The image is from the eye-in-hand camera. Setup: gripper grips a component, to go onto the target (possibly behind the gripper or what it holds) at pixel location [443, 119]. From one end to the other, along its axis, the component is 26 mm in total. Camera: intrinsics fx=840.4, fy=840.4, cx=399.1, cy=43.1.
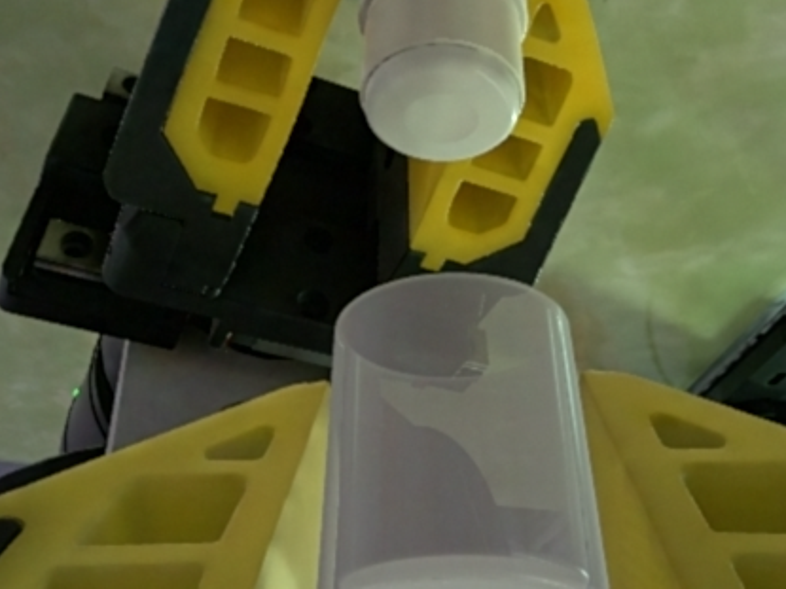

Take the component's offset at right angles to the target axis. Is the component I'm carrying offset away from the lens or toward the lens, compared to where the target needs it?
It's offset away from the lens.

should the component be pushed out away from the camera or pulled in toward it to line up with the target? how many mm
pulled in toward the camera, 1.7 mm

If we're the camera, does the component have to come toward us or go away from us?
toward us
